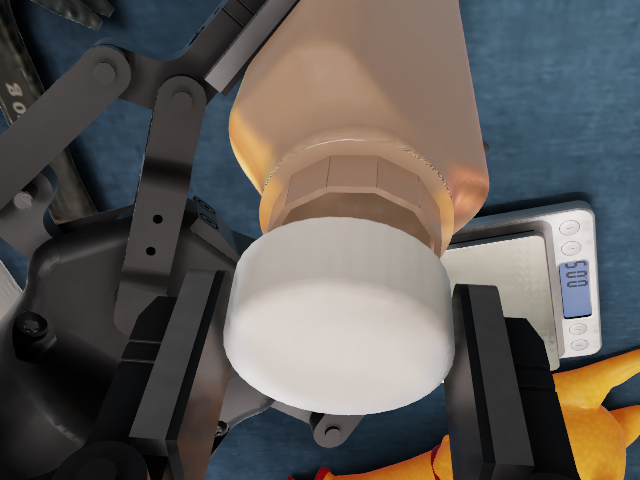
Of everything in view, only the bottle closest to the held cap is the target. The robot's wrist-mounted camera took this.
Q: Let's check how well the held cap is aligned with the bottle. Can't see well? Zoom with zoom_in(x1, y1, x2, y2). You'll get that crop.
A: zoom_in(140, 60, 490, 410)
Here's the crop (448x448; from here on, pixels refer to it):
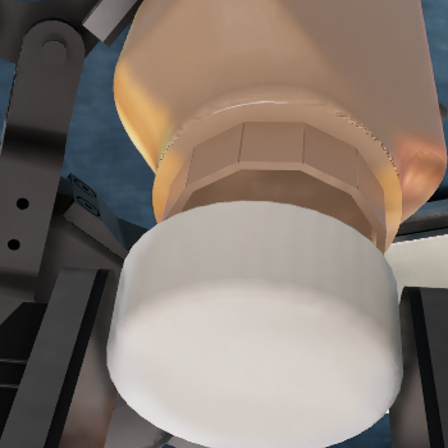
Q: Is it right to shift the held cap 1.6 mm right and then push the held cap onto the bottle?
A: Not yet. Tilt the held cap's rear end 7° to the near side, pivoting on its leading end. Then make that move, and guide it straight on.
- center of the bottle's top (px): [272, 251]
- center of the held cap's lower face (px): [258, 295]
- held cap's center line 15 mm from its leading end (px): [252, 382]
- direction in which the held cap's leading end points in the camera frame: [0.08, -0.74, 0.67]
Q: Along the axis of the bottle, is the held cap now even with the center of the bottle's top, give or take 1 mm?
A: no
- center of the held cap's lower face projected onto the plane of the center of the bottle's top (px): [262, 251]
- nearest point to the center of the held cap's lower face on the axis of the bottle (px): [269, 295]
